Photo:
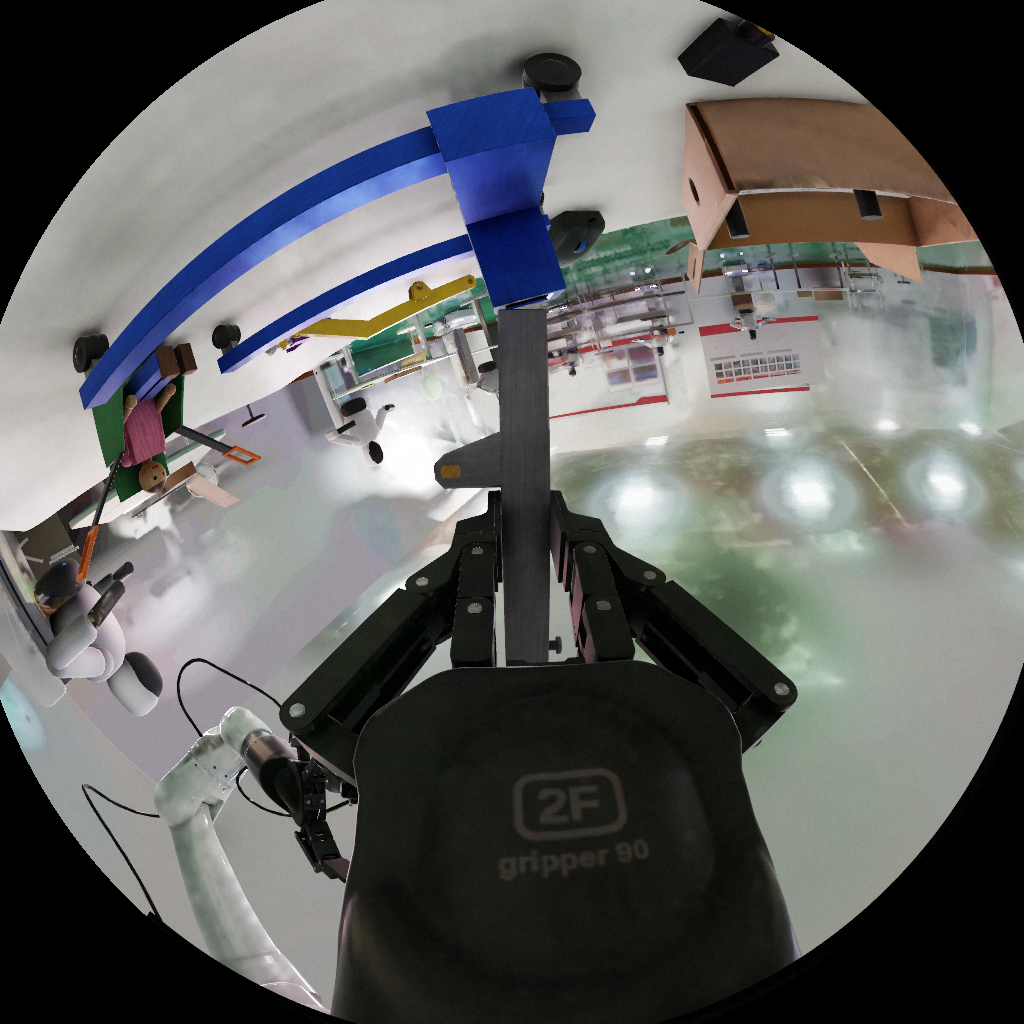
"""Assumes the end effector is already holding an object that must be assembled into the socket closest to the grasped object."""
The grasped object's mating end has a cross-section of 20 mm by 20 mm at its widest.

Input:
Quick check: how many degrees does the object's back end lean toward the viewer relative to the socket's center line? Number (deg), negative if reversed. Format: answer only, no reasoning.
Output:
16
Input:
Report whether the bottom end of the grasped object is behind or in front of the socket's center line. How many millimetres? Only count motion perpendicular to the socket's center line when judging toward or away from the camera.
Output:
Hard to tell from this view: probably between 13.0 mm in front and 5.0 mm behind. A closer look or another angle would help.
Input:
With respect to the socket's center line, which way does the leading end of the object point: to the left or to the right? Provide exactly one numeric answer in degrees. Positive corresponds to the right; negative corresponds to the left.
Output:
14
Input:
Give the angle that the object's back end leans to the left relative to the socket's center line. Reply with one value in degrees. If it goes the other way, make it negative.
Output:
14
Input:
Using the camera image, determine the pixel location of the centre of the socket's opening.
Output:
(527, 302)
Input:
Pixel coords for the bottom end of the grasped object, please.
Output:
(521, 316)
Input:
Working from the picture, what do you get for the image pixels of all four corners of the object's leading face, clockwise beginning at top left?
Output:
(497, 308), (546, 308), (542, 323), (498, 323)
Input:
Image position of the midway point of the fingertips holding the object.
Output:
(524, 509)
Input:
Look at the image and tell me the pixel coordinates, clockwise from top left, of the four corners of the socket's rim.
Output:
(505, 305), (553, 293), (547, 299), (505, 310)
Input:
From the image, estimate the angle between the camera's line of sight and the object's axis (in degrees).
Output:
70 deg
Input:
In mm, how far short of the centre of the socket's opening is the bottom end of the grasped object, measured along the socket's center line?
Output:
6.4 mm
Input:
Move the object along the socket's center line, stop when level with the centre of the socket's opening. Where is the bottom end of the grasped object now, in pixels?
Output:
(516, 302)
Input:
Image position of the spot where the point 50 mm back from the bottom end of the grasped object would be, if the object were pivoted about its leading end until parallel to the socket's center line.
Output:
(552, 421)
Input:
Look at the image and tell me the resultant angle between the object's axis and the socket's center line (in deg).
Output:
21 deg
